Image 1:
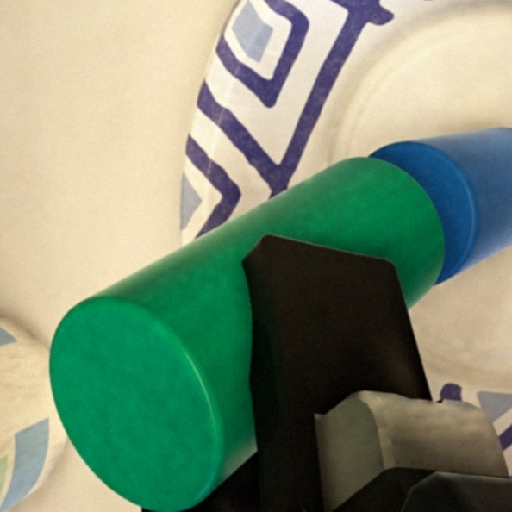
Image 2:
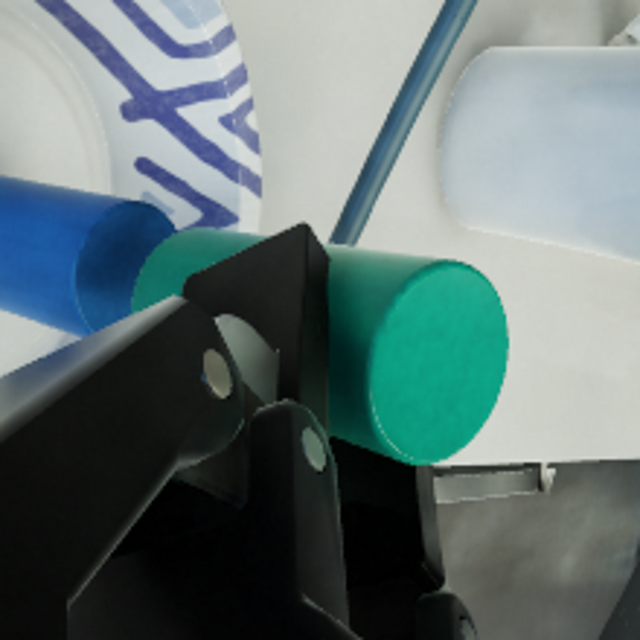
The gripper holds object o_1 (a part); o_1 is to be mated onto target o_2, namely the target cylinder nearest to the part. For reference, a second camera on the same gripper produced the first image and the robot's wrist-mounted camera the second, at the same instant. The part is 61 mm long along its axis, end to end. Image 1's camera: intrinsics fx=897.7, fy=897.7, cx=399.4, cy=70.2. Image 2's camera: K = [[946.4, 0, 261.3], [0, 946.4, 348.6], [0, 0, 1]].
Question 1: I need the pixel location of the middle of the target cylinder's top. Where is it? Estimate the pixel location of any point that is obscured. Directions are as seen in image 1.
(406, 215)
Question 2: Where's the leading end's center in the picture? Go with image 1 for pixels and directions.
(375, 231)
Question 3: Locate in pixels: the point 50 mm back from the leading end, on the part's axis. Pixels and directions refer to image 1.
(186, 366)
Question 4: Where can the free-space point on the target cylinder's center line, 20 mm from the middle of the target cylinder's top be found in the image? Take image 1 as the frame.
(359, 230)
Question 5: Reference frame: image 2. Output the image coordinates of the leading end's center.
(196, 303)
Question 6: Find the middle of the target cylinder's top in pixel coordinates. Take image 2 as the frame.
(133, 276)
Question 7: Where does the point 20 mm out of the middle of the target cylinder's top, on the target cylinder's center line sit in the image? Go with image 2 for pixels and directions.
(207, 295)
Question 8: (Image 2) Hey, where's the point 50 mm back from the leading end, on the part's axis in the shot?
(388, 351)
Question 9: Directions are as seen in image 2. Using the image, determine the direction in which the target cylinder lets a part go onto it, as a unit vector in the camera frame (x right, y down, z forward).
[-0.76, -0.22, 0.61]
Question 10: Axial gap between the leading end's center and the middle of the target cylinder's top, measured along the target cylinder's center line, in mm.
17.7 mm
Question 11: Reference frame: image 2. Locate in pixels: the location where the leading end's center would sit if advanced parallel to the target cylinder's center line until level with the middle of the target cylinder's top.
(131, 286)
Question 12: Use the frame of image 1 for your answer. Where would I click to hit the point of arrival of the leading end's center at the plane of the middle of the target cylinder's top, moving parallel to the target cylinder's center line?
(416, 218)
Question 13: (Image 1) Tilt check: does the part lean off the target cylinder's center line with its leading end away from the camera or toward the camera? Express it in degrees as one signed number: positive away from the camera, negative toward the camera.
-7.8
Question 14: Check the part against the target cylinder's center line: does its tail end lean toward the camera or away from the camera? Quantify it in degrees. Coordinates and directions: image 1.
away, 7.8°
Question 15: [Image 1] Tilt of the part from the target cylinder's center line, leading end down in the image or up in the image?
up
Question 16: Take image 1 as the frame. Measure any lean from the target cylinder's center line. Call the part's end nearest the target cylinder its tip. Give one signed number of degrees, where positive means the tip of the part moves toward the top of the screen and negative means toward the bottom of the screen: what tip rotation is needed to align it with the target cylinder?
-10.6
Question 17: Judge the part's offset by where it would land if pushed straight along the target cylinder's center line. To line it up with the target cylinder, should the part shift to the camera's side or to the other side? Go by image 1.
the other side
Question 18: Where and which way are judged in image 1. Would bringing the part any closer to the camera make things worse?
Yes
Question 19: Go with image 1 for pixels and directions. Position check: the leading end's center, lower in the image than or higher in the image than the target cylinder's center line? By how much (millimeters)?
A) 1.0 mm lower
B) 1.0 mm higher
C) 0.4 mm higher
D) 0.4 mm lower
A
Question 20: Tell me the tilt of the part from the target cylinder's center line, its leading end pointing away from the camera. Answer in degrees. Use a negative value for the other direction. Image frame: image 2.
13.1
